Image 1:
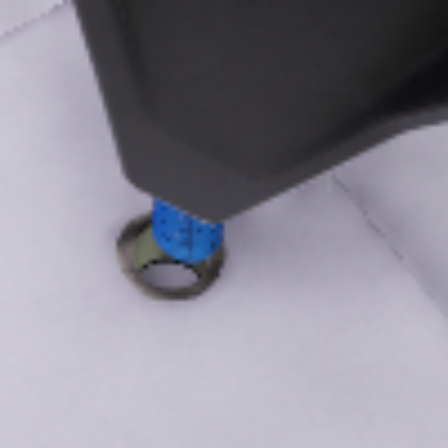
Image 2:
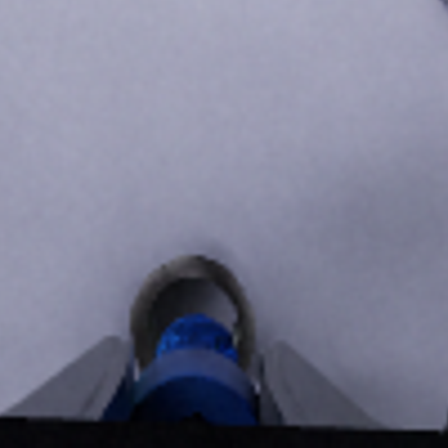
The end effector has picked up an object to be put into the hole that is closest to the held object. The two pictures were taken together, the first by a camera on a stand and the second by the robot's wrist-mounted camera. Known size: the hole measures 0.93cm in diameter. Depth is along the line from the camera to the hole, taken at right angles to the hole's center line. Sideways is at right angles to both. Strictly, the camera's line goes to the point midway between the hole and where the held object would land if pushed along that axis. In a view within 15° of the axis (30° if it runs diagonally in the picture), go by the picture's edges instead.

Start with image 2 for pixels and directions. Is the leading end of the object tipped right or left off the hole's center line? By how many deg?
left, 0.3 degrees
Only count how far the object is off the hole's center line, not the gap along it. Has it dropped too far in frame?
Yes
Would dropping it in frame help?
No
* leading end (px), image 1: (187, 232)
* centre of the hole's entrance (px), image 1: (171, 253)
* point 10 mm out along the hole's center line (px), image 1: (175, 203)
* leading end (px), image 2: (197, 360)
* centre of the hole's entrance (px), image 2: (192, 329)
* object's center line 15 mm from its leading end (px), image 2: (193, 411)
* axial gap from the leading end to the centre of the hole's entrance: 3.6 mm
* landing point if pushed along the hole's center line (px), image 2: (197, 349)
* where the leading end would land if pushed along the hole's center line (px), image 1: (185, 249)
